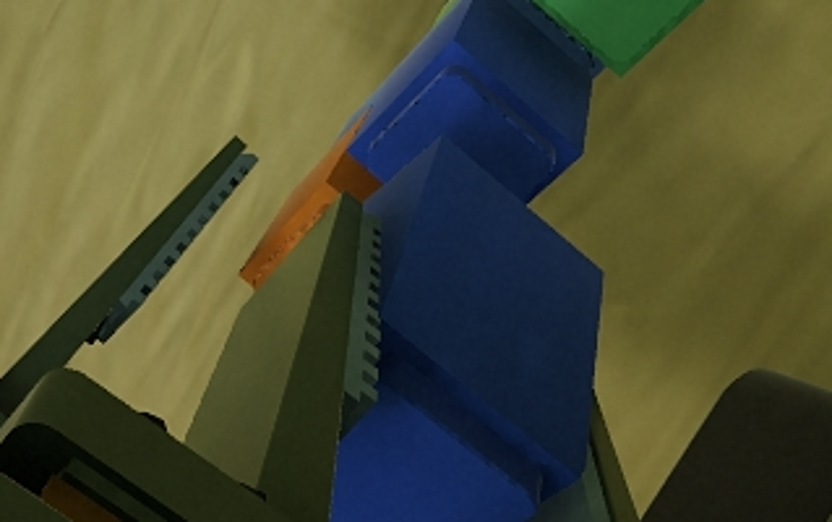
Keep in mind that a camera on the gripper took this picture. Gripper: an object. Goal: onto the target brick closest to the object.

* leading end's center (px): (452, 259)
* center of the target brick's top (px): (456, 163)
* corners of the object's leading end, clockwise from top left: (309, 248), (442, 132), (605, 271), (460, 370)
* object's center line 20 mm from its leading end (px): (426, 352)
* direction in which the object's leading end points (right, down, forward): [0.25, -0.51, 0.83]
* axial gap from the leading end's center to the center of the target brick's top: 37.8 mm
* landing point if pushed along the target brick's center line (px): (486, 153)
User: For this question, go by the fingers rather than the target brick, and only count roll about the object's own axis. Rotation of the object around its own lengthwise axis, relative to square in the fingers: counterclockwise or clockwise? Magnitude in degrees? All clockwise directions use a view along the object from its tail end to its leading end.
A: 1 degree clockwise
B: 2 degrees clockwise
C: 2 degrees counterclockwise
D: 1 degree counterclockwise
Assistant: B
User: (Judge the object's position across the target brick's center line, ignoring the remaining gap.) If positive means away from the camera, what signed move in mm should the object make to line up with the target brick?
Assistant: +3.8 mm
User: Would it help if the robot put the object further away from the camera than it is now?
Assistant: Yes
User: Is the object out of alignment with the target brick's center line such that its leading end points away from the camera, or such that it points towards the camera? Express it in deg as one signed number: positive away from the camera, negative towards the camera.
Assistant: -8
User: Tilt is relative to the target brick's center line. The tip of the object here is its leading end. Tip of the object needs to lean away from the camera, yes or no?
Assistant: Yes
